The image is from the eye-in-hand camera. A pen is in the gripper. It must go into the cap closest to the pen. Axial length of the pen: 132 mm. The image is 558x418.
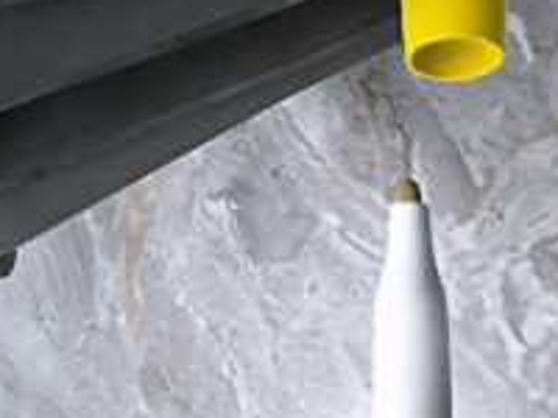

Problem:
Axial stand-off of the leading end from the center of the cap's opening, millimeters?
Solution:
14 mm
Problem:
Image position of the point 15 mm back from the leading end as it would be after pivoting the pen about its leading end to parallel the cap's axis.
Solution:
x=410, y=316
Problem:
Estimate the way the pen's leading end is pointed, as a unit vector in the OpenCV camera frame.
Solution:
[-0.01, -1.00, 0.03]
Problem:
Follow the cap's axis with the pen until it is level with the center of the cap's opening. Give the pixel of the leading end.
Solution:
x=407, y=60
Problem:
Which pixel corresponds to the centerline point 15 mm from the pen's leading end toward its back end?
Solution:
x=411, y=319
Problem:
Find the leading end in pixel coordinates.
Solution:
x=409, y=178
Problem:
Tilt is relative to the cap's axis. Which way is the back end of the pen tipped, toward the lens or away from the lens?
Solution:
Away from the lens
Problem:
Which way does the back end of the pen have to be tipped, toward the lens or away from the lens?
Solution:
Toward the lens
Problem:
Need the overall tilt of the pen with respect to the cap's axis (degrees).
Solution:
12
